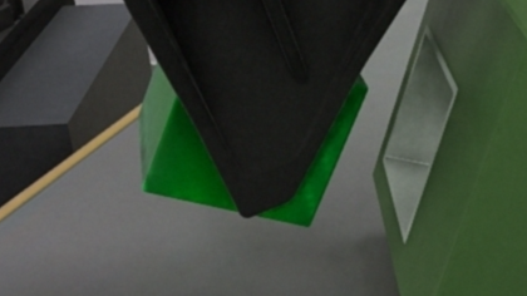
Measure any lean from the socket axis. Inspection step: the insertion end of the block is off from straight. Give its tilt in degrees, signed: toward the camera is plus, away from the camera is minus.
-9°
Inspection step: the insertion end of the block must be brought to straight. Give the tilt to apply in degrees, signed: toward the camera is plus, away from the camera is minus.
9°
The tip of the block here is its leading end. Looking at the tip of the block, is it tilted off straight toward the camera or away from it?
Away
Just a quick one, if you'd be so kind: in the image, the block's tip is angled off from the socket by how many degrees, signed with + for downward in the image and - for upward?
+3°
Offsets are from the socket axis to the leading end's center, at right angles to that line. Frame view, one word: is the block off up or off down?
down
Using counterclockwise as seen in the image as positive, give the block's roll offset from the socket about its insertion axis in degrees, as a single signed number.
2
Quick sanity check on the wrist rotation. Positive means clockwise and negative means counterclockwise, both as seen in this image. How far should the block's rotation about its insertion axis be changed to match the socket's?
2°
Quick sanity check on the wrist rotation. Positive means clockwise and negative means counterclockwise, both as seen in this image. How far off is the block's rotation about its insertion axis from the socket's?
-2°
